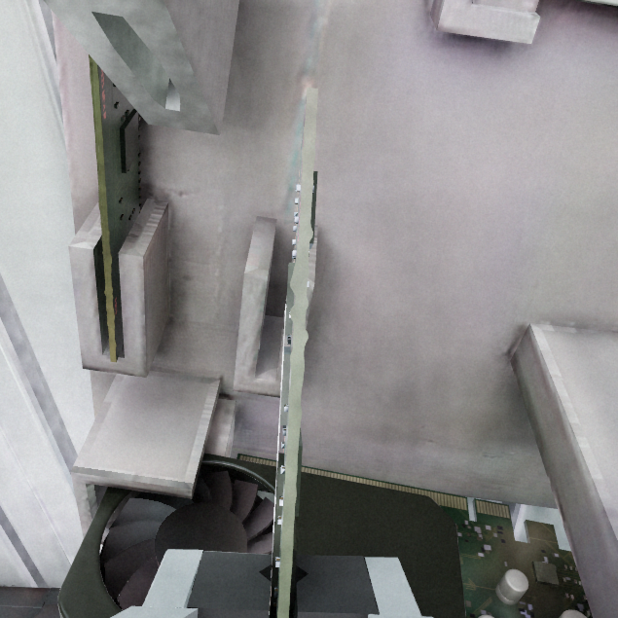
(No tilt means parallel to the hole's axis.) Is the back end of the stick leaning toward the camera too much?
Yes

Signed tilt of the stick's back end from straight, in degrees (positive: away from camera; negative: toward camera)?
-1.7°

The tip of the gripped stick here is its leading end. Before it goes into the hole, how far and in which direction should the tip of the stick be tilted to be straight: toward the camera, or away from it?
1.7° toward the camera

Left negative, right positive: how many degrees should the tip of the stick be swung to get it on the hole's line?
5.0°

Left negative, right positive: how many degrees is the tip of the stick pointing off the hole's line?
-5.0°

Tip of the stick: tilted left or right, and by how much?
Left by 5.0°

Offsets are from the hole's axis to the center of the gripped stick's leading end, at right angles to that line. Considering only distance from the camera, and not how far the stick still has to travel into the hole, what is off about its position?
It is too far from the camera

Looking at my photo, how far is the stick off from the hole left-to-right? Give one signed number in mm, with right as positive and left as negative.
+20.6 mm

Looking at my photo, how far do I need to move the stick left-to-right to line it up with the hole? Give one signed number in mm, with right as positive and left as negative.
-20.6 mm

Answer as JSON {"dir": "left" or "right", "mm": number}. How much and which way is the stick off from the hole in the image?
{"dir": "right", "mm": 20.6}
